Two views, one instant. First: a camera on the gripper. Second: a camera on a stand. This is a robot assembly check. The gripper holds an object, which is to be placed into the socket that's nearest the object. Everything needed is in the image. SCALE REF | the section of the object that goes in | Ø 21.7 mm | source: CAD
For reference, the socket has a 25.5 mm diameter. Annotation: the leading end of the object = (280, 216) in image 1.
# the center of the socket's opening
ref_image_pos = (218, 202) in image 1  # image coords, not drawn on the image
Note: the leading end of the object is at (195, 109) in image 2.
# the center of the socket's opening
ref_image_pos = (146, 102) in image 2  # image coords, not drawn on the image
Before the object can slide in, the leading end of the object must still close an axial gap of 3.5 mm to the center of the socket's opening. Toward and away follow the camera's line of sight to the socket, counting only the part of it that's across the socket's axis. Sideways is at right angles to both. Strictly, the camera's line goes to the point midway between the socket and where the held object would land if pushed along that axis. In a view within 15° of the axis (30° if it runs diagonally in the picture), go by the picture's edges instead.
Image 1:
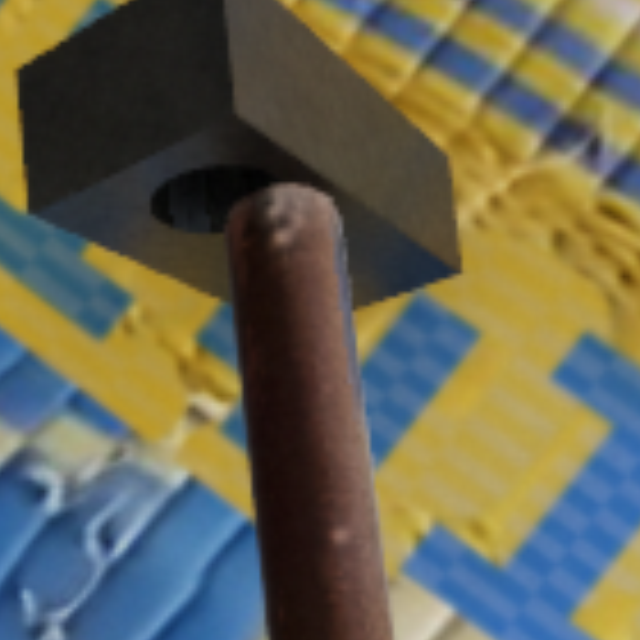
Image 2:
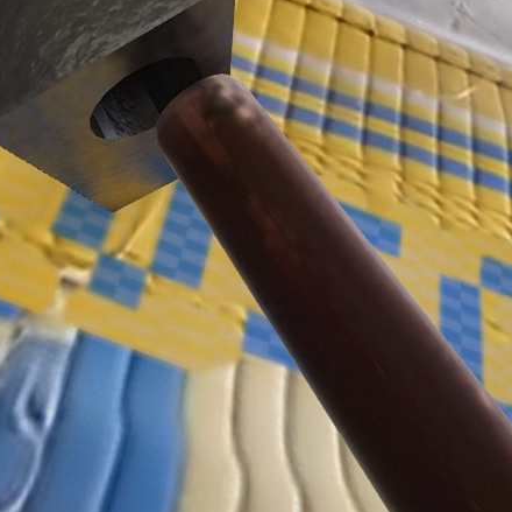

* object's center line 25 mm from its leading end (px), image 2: (261, 203)
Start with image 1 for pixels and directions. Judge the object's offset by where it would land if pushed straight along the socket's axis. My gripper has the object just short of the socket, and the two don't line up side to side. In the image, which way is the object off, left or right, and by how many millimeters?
Right, 11.2 mm
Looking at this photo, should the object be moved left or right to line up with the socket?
It should be moved left.
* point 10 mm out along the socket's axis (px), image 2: (168, 143)
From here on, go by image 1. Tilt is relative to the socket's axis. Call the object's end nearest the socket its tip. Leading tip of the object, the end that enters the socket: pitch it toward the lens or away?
Toward the lens
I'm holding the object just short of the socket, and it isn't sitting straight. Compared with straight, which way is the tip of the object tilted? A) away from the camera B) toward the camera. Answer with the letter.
A
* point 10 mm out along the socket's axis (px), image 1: (223, 253)
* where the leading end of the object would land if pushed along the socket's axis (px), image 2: (187, 96)
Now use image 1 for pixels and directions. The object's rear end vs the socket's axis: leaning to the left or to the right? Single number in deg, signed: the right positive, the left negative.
1
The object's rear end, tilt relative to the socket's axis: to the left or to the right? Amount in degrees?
right, 1 degree
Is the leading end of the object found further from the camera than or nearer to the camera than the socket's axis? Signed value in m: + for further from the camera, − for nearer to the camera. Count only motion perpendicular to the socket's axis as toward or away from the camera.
0.0012
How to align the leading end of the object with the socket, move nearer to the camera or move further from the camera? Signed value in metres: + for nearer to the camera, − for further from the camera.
0.0012
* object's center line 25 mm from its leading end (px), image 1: (295, 341)
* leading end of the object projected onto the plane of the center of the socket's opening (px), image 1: (279, 198)
